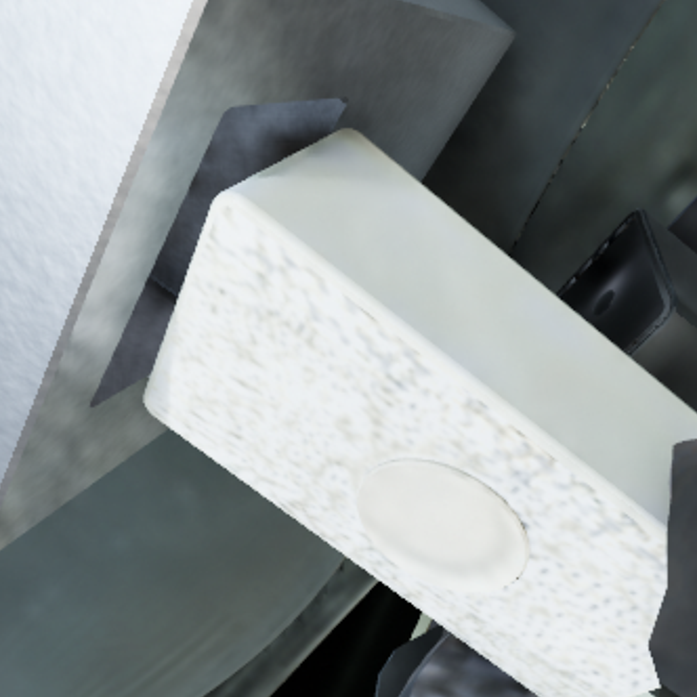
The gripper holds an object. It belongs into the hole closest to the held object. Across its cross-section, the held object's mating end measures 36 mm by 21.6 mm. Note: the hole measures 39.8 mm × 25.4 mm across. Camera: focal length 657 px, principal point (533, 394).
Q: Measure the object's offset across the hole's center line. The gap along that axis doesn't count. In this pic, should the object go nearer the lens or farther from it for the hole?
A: Farther
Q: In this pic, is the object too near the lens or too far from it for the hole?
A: Too near
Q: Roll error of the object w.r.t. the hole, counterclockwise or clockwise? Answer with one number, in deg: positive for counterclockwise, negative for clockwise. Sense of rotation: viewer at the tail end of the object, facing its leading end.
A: 13
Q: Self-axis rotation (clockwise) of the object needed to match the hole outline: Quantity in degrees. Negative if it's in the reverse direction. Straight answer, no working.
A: 13
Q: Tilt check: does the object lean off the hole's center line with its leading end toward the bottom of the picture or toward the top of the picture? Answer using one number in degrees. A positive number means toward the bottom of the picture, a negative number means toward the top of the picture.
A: 0
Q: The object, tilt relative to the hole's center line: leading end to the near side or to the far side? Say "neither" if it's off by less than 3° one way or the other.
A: neither
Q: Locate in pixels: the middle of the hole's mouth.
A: (222, 249)
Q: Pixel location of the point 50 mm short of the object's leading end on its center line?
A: (575, 523)
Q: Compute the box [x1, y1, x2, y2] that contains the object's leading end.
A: [136, 118, 345, 406]
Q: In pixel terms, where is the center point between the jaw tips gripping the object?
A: (600, 528)
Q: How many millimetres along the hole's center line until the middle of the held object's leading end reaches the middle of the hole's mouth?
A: 3.3 mm
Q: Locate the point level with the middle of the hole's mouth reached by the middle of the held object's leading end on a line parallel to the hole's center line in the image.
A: (211, 248)
